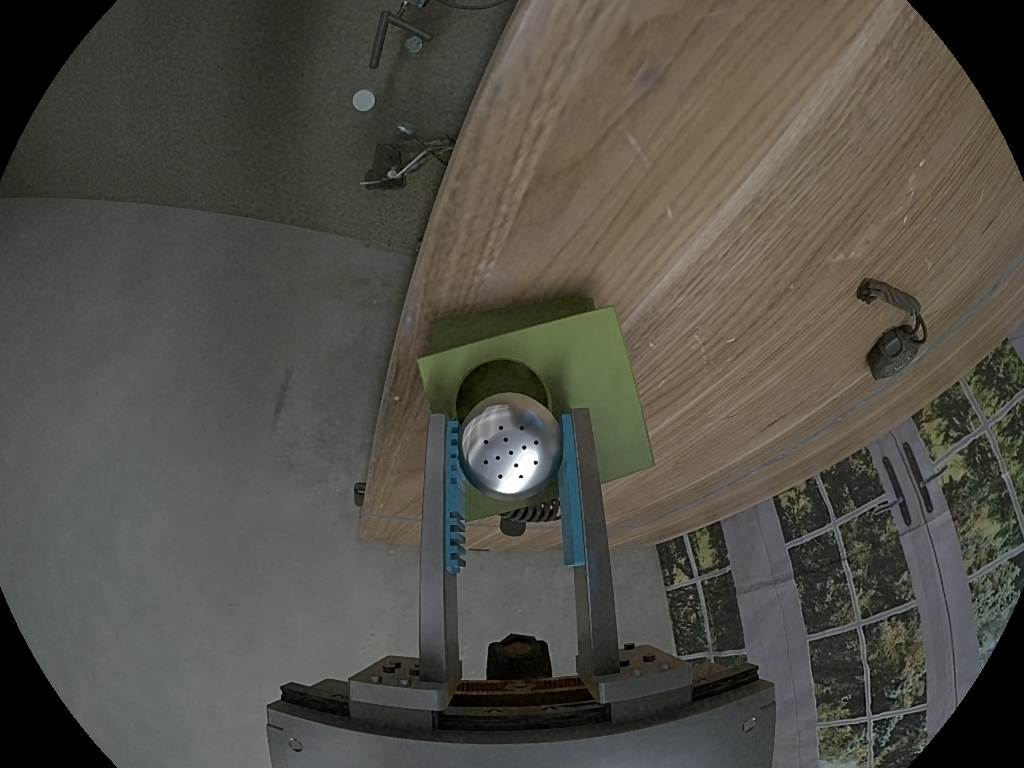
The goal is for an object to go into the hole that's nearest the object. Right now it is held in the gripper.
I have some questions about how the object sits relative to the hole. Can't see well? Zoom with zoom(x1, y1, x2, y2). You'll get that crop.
zoom(390, 320, 630, 560)
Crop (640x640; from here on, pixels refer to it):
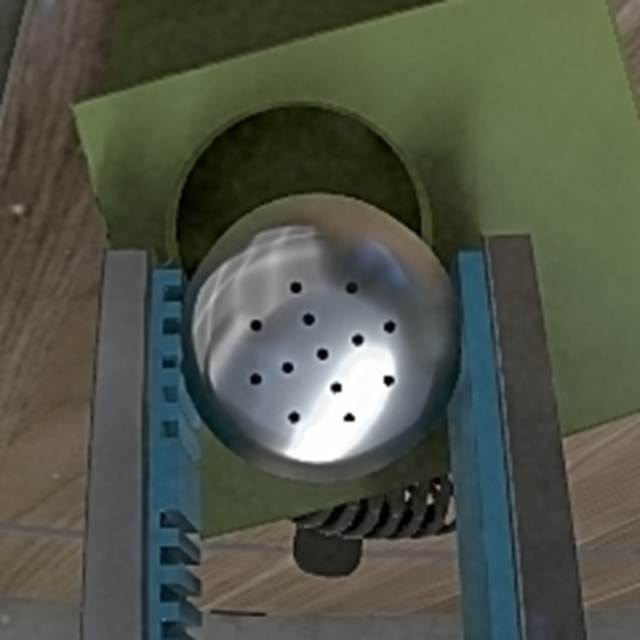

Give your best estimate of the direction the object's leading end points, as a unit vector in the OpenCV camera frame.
[-0.03, -0.02, 1.00]

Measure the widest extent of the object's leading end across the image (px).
255 px

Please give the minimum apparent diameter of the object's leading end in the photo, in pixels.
249 px

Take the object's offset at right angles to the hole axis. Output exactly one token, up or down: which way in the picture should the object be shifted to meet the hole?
up

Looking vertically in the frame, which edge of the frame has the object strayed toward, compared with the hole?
The bottom edge

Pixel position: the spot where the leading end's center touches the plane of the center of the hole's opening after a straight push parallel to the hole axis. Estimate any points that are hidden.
[315, 308]

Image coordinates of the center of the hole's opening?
[299, 235]

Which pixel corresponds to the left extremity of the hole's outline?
[164, 235]

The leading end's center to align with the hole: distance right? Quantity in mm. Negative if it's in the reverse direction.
-2.4

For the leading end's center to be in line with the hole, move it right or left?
left

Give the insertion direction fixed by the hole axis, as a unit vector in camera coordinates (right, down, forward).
[-0.03, -0.01, 1.00]

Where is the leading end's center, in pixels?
[317, 321]

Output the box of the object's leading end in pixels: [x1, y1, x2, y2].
[190, 193, 444, 443]

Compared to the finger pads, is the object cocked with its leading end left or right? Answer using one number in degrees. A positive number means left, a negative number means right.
+1

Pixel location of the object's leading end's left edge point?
[189, 321]

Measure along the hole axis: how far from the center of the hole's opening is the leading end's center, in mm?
Hard to tell from nearly end-on: probably 2 to 17 mm. A look from the side would settle it.

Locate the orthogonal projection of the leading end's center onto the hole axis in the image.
[299, 241]
